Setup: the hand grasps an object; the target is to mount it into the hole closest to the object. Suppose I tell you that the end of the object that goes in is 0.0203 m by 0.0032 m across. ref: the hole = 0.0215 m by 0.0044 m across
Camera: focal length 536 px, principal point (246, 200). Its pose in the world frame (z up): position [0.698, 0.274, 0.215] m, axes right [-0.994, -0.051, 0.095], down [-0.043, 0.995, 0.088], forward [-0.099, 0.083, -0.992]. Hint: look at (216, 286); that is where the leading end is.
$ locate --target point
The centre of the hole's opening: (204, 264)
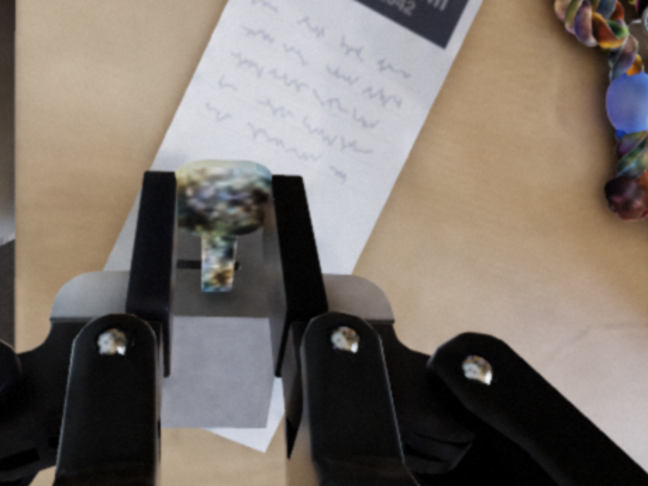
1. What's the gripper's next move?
Tilt the object's tail end 22.4 degrees farther from the camera, pivoting on its leading end. Move the object 3.8 mm left and 11.3 mm farther from the camera. Then guide it straight in.

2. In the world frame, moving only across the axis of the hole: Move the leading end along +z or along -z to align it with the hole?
-z

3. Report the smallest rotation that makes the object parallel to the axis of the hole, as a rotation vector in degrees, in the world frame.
[22, -1, -1]

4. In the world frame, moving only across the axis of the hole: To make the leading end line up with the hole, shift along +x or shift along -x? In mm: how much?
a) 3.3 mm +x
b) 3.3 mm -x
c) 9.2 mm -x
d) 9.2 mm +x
a

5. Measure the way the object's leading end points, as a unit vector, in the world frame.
[-0.02, 0.67, -0.75]
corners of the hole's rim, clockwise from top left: (169, 259), (239, 261), (240, 270), (168, 268)
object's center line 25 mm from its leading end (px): (219, 239)
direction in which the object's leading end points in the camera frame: [-0.08, 0.60, 0.80]
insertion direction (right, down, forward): [-0.09, 0.86, 0.51]
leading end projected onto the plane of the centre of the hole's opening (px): (216, 289)
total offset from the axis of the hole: 11.9 mm
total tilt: 22.4 degrees
